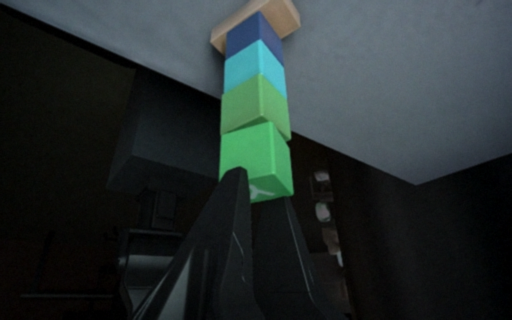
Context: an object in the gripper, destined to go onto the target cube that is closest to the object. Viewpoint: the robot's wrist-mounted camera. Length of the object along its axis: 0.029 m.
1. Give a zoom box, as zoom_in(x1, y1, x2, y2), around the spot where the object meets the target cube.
zoom_in(180, 70, 310, 200)
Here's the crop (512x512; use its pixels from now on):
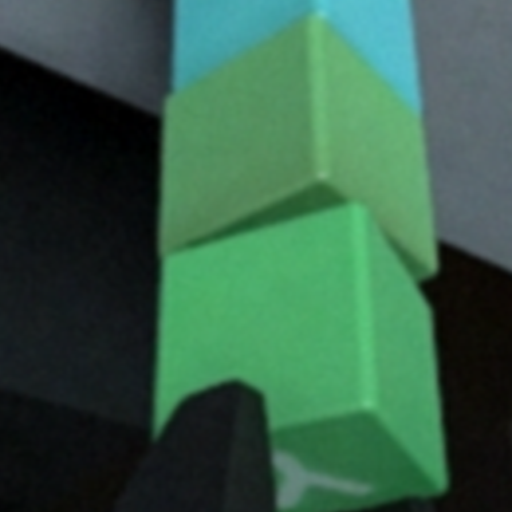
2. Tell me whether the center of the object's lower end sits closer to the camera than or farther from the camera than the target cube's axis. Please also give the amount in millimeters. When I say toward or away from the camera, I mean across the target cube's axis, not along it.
Farther, 0.4 mm
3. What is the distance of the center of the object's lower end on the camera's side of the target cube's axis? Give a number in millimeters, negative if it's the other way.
-0.4
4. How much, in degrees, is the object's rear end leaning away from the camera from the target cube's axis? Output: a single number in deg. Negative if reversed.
-0.6
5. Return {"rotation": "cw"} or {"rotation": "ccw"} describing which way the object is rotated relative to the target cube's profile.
{"rotation": "cw"}
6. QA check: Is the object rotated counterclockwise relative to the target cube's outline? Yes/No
No
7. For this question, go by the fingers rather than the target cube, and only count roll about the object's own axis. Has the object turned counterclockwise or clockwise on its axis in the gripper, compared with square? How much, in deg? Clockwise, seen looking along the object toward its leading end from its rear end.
Clockwise, 15.4°
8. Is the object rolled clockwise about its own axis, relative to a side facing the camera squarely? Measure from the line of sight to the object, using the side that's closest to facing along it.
No
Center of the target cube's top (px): [300, 268]
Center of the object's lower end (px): [300, 282]
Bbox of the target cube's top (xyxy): [151, 174, 444, 341]
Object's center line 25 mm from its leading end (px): [305, 445]
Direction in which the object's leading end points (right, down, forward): [-0.02, -0.87, 0.49]
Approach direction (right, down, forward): [-0.03, -0.87, 0.48]
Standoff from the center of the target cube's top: 2.1 mm
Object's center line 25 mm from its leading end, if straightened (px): [306, 446]
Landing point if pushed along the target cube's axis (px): [300, 269]
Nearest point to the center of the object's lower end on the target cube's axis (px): [300, 280]
